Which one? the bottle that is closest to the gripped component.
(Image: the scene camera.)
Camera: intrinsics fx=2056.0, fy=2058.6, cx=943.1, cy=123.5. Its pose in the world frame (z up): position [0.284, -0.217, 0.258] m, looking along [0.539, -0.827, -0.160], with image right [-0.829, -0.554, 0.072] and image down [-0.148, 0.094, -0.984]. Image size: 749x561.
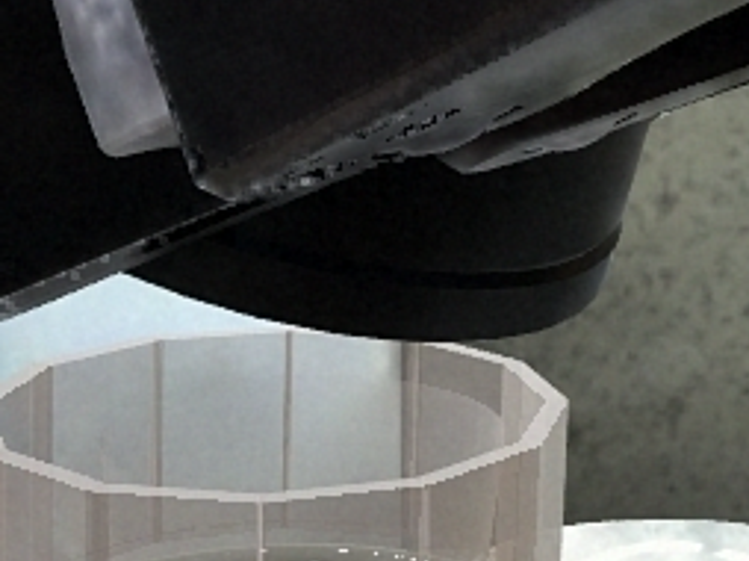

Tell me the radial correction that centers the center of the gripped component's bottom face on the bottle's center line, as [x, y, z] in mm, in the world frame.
[-0.3, 0.5, 0.0]
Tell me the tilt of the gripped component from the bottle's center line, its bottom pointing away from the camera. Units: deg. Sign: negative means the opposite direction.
11
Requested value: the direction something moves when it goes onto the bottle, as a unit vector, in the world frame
[0.00, 0.00, -1.00]
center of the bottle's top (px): (277, 402)
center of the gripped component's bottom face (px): (285, 178)
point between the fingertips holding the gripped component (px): (148, 105)
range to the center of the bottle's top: 13.6 cm
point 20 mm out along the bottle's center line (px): (283, 85)
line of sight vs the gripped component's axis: 68°
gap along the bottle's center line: 14.1 mm
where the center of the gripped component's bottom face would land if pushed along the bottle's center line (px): (280, 400)
